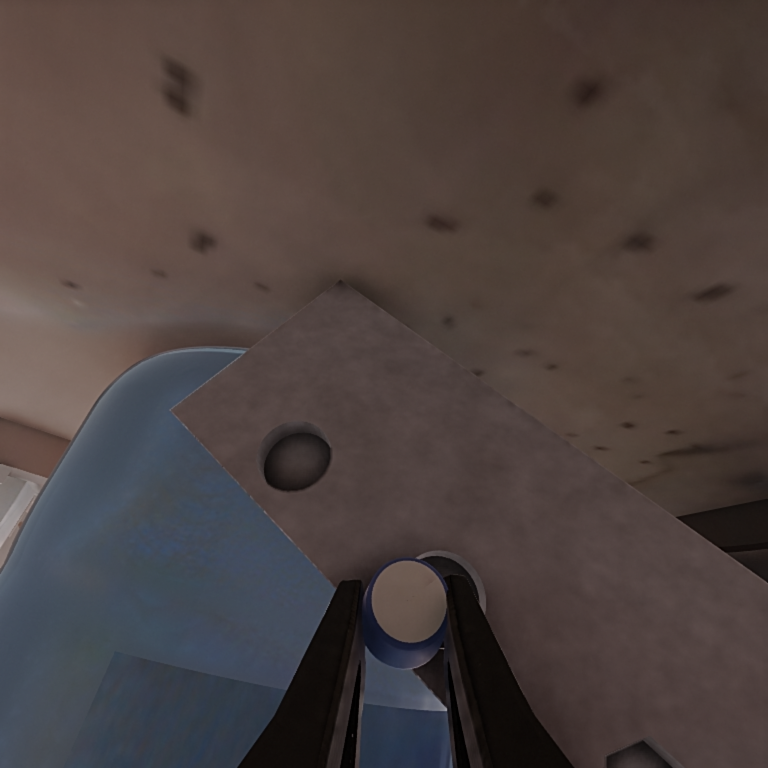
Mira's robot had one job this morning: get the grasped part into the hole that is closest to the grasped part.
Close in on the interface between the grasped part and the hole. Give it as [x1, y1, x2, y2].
[290, 508, 550, 768]
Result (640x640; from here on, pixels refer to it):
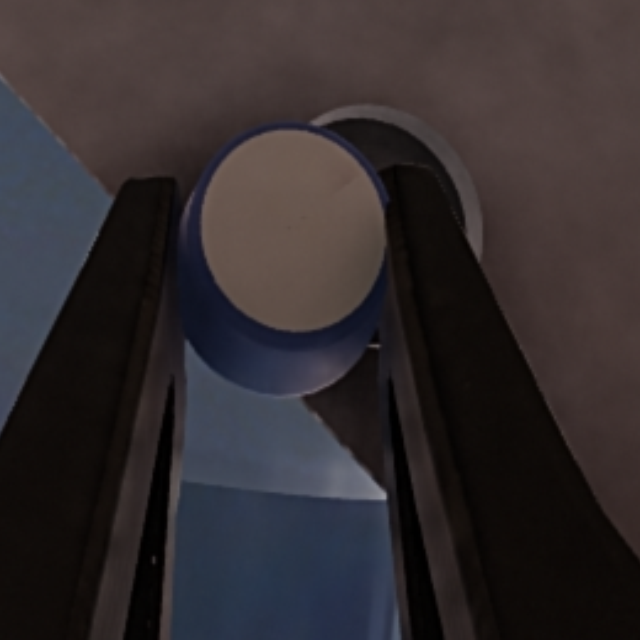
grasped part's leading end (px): (276, 270)
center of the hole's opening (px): (373, 219)
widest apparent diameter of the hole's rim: 245 px
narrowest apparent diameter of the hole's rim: 215 px
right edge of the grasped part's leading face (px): (383, 271)
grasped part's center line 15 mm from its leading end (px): (292, 226)
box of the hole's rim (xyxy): [264, 104, 482, 347]
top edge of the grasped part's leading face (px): (273, 157)
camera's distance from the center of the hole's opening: 12.8 cm
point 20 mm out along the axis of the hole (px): (396, 202)
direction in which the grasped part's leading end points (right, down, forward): [-0.05, 0.65, 0.76]
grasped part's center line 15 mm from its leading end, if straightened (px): (282, 263)
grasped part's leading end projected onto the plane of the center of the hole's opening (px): (272, 276)
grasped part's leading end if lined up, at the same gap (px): (392, 205)

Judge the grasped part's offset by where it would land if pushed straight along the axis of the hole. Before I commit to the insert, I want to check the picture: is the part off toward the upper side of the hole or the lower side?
It's off toward the lower side in the picture.

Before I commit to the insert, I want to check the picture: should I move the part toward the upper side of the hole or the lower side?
Move it toward the upper side in the picture.

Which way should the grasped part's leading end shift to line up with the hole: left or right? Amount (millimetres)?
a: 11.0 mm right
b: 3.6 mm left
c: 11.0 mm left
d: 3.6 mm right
a

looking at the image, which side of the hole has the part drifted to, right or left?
left

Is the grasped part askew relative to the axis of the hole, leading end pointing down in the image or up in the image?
down

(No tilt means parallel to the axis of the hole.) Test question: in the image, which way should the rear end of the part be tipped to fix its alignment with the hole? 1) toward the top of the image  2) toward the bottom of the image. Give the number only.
2
